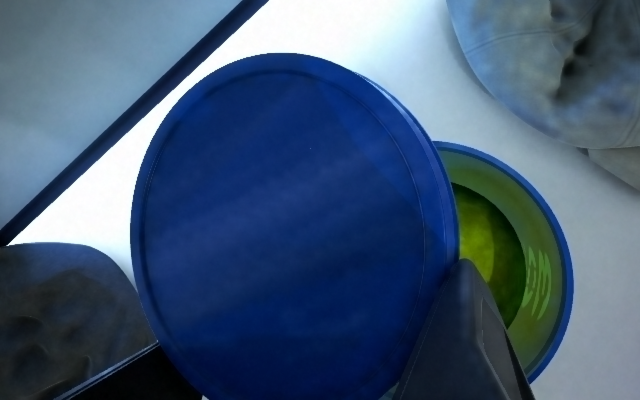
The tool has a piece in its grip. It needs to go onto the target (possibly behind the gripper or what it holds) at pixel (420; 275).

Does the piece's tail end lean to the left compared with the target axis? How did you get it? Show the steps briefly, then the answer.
Leading end at [283, 235]
10 mm back along its center line: [258, 239]
If it were straight, that would be at [265, 235]
The difference has a component of 7.3 px to the left
At about 4.36 px/mm, that's 7.3 / 4.36 = 1.7 mm
Its tail end leans asin(1.7 / 10) = 10° that way, so its leading end points to the right
So: Yes
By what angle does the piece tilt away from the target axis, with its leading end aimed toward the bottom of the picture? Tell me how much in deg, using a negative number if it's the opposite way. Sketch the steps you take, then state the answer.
Leading end at [283, 235]
10 mm back along its center line: [258, 239]
If it were straight, that would be at [265, 235]
The difference has a component of 3.6 px toward the bottom of the picture
At about 4.79 px/mm, that's 3.6 / 4.79 = 0.8 mm
Its tail end leans asin(0.8 / 10) = 5° that way, so its leading end points toward the top of the picture
So: -5
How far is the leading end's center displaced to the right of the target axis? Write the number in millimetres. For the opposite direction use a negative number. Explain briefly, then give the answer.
Leading end at [283, 235], target at [420, 275]
Gap along the axis ≈ 31.3 mm
Pushed straight on, it lands at [324, 236]
Its miss has a component of 95.2 px to the left
Scale that way ≈ 3.47 px/mm
Offset = 95.2 / 3.47 = 27.4 mm
So: -27.4
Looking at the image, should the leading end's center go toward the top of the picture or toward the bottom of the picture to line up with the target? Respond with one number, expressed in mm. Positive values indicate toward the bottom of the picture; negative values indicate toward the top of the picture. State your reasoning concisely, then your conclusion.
Leading end at [283, 235], target at [420, 275]
Gap along the axis ≈ 31.3 mm
Pushed straight on, it lands at [324, 236]
Its miss has a component of 38.2 px toward the top of the picture
Scale that way ≈ 3.54 px/mm
Offset = 38.2 / 3.54 = 10.8 mm
So: 10.8
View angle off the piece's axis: 32°
